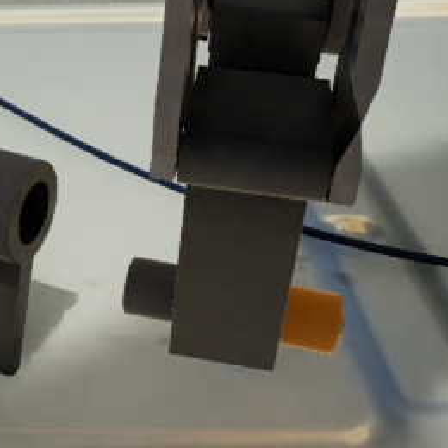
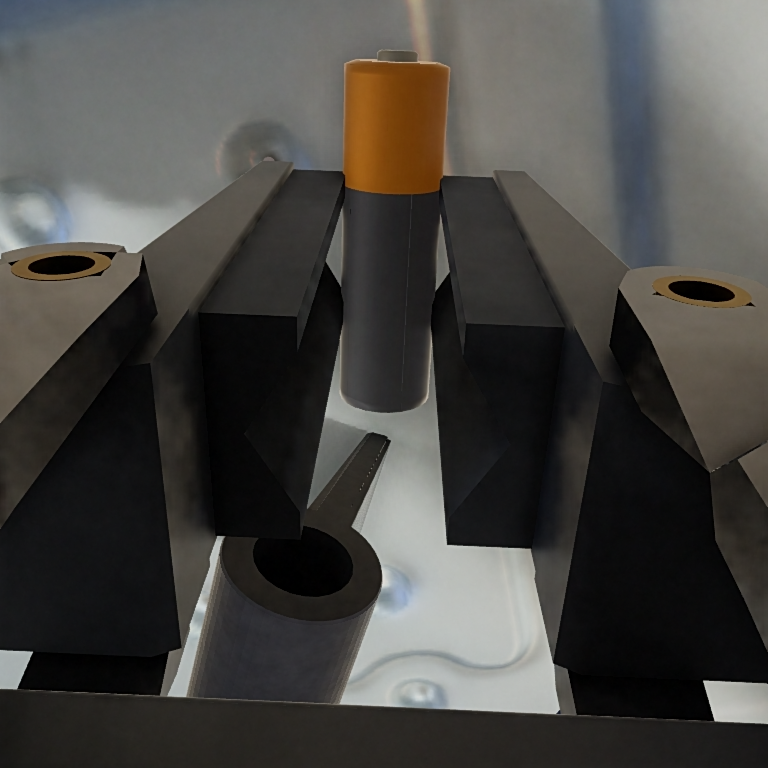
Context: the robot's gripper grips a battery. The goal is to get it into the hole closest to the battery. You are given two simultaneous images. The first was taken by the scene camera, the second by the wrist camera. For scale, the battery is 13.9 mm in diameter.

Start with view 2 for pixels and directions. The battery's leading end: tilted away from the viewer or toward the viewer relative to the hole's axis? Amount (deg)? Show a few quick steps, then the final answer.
If it were straight, the battery would be seen about 62° from end-on
It's seen about 64° from end-on
Its rear end leans 64 - 62 = 2° away from the viewer, so its leading end points toward the viewer
=> toward, 2°

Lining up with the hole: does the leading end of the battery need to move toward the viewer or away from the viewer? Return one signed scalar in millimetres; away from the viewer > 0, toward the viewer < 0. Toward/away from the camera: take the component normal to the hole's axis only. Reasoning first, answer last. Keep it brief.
View 2: leading end at [383, 398], hole at [303, 558]
View 1: leading end at [126, 284], hole at [34, 213]
Let g be the gap along the axis, d the offset away from view 2's camera, and s the offset to the right in view 2
s ≈ 4.7 mm
In view 2 it looks 27.1 mm out along the axis: 0.76 g + 0.65 d - 0.02 s = 27.1
In view 1 it looks 10.4 mm across the axis (down is positive): 0.85 d + 0.53 s = 10.4
Solving: g = 27.8 mm, d = 9.3 mm
=> -9.3

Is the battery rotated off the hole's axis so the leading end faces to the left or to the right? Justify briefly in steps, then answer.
Leading end at [383, 398]
50 mm back along its center line: [397, 54]
If it were straight, that would be at [487, 71]
The difference has a component of 91.4 px to the left
At about 7.69 px/mm, that's 91.4 / 7.69 = 11.9 mm
Its rear end leans asin(11.9 / 50) = 14° that way, so its leading end points to the right
=> right

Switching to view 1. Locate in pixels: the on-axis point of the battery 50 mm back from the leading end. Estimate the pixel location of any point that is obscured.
[340, 325]

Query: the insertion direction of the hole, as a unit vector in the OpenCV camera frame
[-0.88, -0.23, 0.41]

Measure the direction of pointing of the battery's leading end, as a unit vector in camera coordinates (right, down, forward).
[-0.97, -0.16, 0.19]

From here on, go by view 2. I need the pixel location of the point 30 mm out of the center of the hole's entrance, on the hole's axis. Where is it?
[349, 405]

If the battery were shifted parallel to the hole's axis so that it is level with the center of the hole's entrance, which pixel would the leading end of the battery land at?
[341, 532]

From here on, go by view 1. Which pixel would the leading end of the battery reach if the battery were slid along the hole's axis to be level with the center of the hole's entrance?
[24, 253]

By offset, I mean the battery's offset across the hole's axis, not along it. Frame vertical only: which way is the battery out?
Toward the bottom

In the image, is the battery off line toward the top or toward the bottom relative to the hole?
Toward the bottom

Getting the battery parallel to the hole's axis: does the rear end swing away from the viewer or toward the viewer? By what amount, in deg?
toward, 13°
